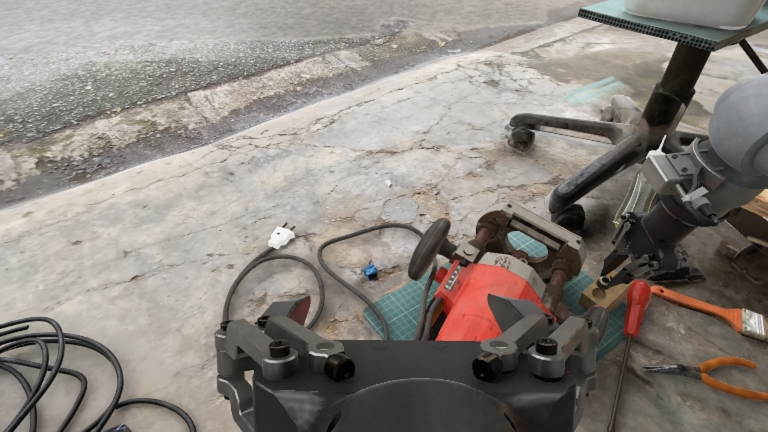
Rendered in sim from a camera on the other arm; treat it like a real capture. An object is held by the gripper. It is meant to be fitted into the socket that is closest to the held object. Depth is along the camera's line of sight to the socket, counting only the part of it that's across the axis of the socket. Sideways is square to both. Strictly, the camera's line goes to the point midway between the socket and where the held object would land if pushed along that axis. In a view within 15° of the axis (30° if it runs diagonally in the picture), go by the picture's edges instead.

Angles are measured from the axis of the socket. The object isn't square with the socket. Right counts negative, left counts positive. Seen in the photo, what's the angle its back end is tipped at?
-9°

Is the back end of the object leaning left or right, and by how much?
Right, 9°

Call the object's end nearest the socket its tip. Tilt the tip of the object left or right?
Right

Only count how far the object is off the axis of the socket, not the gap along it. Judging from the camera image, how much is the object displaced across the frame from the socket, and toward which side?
2.4 mm toward the right
